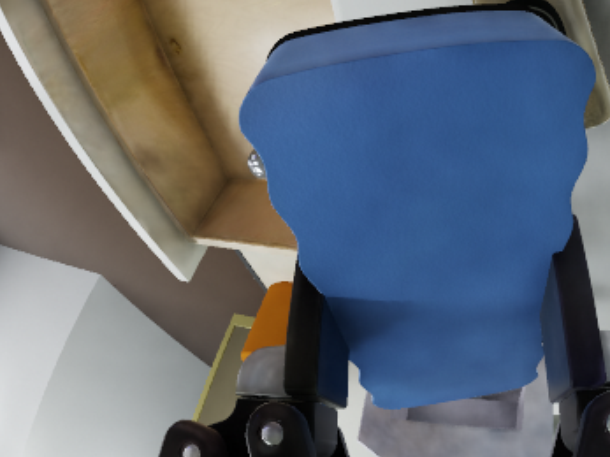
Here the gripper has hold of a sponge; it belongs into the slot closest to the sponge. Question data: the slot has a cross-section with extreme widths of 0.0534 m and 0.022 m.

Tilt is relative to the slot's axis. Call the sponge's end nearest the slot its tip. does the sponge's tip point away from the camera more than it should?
no

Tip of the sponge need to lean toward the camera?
No

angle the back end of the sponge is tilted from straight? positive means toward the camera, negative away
-6.7°

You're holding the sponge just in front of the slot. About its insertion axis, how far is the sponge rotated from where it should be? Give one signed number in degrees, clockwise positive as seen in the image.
-15.7°

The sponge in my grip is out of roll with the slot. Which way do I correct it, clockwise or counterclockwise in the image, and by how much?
Clockwise, by 15.7°.

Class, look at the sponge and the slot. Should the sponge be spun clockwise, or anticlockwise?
clockwise
